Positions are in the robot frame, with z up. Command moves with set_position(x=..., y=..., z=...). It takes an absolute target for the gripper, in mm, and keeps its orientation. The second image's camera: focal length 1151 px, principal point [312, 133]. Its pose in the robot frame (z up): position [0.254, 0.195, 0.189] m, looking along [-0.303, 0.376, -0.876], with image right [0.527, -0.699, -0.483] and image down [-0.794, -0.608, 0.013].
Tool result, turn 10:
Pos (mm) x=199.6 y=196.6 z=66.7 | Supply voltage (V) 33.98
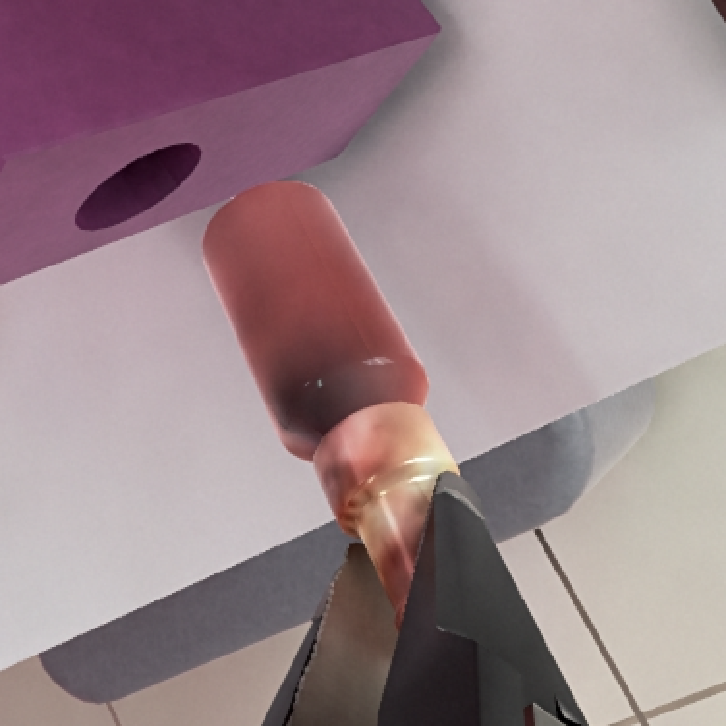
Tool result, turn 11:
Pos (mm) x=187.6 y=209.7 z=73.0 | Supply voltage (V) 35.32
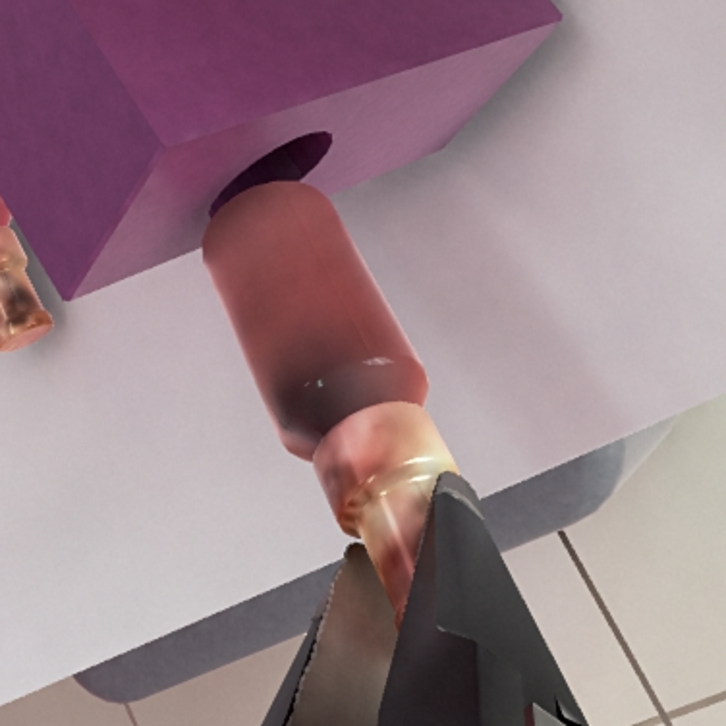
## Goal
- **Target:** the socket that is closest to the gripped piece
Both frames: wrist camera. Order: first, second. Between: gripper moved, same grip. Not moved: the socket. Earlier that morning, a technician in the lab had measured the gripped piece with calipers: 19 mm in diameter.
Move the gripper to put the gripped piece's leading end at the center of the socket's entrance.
set_position(x=192.7, y=213.7, z=70.8)
